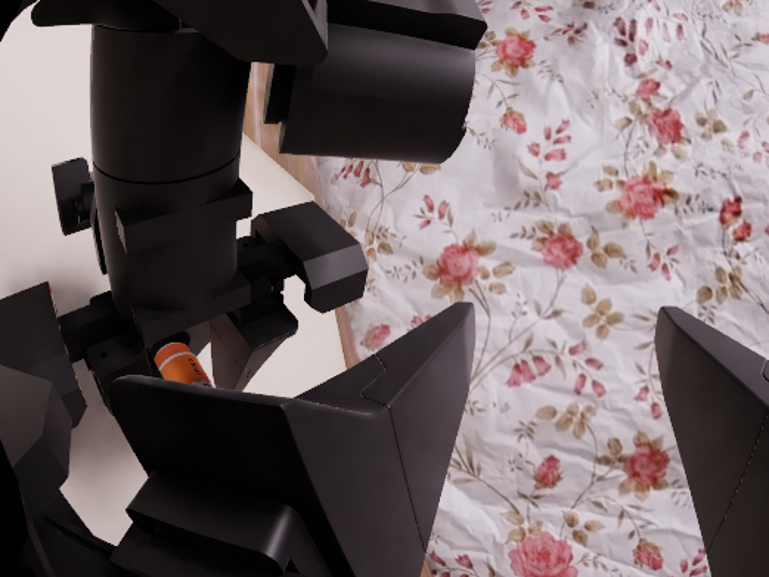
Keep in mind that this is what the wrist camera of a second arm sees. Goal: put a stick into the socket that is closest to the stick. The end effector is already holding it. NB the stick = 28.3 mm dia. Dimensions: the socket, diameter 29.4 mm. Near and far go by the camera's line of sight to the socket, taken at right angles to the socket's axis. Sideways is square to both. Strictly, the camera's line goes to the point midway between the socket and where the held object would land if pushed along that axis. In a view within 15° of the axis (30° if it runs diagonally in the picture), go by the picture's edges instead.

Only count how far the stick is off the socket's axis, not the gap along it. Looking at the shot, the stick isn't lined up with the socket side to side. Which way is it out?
Left
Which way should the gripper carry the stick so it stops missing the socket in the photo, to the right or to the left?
It should carry it to the right.
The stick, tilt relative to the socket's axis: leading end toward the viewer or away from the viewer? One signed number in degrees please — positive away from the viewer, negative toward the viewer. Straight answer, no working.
6
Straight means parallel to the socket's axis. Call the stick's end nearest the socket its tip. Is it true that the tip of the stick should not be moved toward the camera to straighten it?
No
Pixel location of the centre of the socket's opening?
[170, 346]
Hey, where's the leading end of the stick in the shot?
[170, 355]
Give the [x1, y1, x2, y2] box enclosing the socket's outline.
[150, 329, 190, 362]
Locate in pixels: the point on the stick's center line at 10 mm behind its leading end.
[176, 367]
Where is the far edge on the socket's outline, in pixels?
[175, 357]
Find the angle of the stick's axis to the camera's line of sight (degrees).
53
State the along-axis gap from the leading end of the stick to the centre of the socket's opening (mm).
6.0
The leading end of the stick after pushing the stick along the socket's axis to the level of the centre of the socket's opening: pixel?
[166, 347]
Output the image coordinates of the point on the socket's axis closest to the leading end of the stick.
[174, 354]
